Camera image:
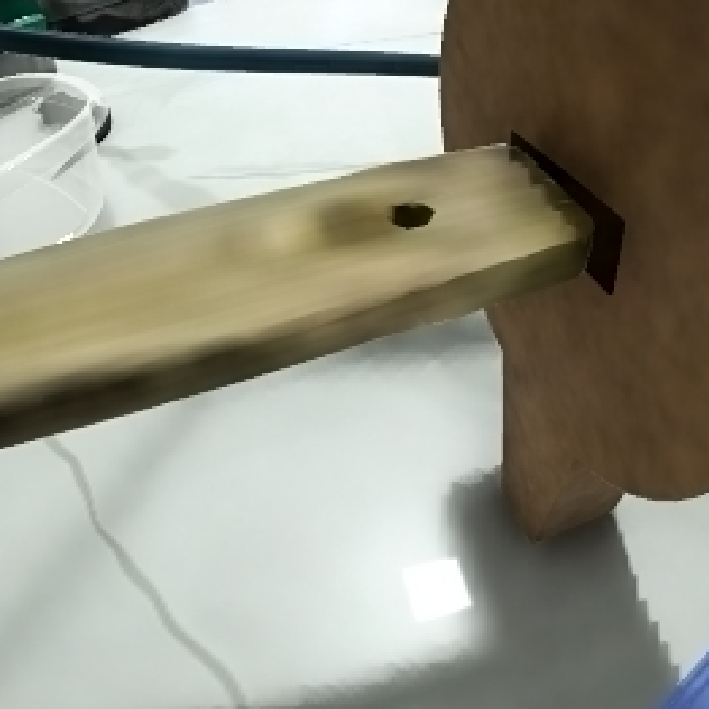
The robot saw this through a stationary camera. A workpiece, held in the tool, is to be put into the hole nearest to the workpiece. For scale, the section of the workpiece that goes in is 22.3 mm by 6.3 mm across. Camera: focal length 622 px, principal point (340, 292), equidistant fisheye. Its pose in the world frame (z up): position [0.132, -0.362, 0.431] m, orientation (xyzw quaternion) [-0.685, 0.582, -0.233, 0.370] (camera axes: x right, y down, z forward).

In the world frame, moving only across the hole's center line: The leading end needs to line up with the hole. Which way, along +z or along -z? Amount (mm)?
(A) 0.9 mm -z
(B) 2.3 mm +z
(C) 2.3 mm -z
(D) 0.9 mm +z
C
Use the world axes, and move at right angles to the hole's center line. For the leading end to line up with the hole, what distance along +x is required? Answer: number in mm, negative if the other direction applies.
+2.1
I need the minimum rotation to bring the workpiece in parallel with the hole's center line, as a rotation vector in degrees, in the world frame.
[0, 0, 1]
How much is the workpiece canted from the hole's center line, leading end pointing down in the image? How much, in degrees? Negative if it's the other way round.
+1
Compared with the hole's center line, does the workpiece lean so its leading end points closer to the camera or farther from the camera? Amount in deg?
1° closer
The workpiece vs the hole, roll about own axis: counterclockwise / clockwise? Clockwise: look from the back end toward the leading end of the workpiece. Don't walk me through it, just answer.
Clockwise
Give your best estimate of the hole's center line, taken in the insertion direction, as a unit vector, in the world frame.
[0.47, -0.88, 0.00]
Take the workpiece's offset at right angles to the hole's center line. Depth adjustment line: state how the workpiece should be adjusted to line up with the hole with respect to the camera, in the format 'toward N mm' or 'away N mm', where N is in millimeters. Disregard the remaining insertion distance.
away 3.3 mm
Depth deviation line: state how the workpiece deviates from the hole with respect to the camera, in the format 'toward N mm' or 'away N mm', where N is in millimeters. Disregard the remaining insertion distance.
toward 3.3 mm
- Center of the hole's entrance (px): (558, 206)
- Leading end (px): (555, 202)
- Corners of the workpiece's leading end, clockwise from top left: (520, 141), (603, 228), (593, 271), (517, 181)
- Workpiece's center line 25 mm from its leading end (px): (362, 244)
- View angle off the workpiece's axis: 61°
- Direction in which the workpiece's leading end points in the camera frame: [0.96, -0.23, 0.13]
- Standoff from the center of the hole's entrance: 2.1 mm
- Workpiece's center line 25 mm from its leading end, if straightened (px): (364, 249)
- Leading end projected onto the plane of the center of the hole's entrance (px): (570, 198)
